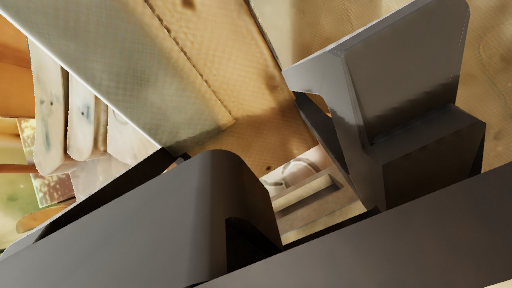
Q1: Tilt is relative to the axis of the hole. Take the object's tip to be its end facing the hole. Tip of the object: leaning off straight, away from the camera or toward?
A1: Away
